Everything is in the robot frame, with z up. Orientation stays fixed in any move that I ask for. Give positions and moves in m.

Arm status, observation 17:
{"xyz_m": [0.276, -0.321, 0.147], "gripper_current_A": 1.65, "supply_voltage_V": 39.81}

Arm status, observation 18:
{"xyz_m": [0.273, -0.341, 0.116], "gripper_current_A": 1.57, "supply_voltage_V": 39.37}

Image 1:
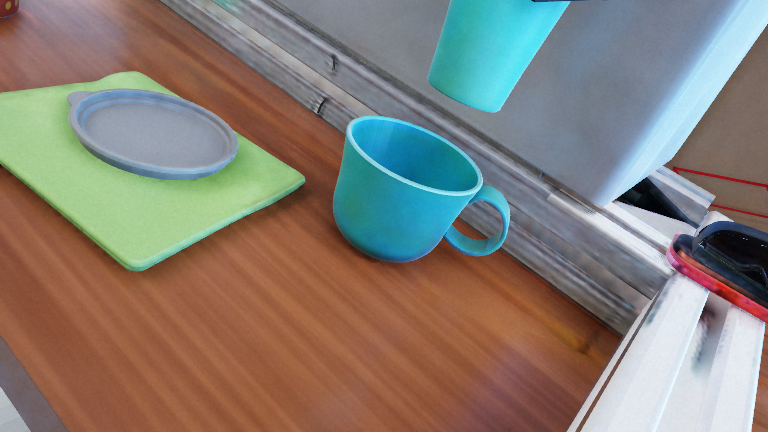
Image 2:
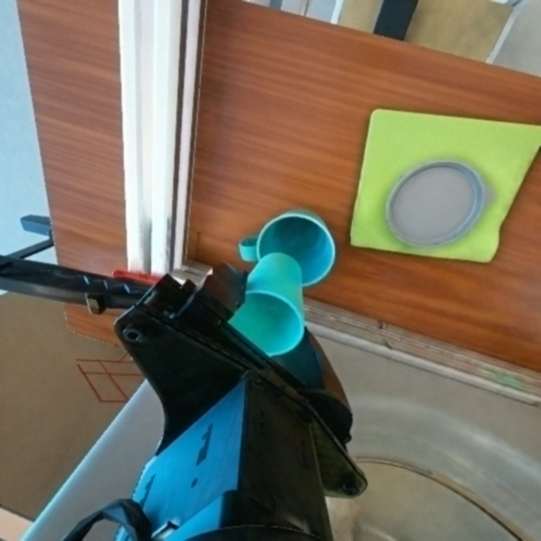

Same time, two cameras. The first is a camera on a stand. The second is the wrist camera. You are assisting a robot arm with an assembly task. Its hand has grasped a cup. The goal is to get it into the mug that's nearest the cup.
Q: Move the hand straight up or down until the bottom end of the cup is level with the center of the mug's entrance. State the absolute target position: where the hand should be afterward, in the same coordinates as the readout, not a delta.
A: [0.273, -0.341, 0.088]
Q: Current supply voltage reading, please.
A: 39.37 V
